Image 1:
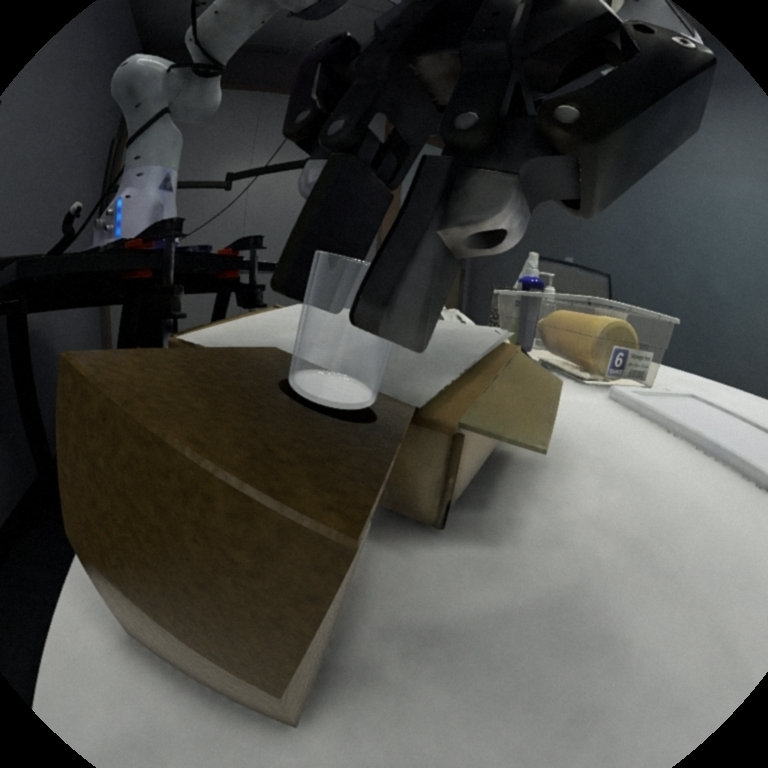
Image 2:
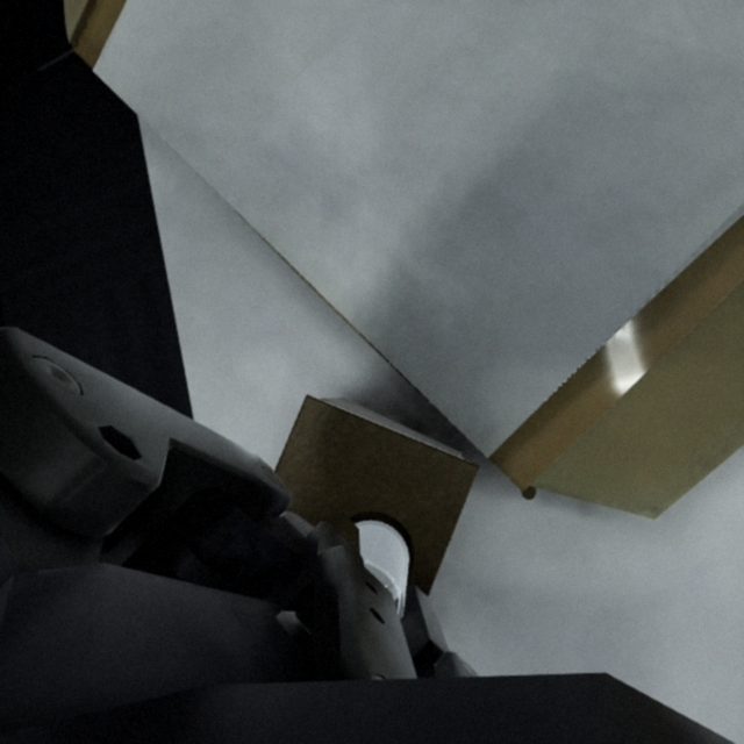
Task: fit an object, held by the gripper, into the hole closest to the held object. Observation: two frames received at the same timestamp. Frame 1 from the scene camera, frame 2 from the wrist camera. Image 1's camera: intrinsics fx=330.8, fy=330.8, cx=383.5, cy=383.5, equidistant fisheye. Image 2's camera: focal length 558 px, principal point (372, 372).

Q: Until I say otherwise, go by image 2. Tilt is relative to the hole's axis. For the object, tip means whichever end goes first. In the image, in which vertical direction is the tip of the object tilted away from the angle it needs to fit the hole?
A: Up
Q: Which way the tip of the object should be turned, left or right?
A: It should be turned to the left.
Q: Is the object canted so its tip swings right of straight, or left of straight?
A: Right
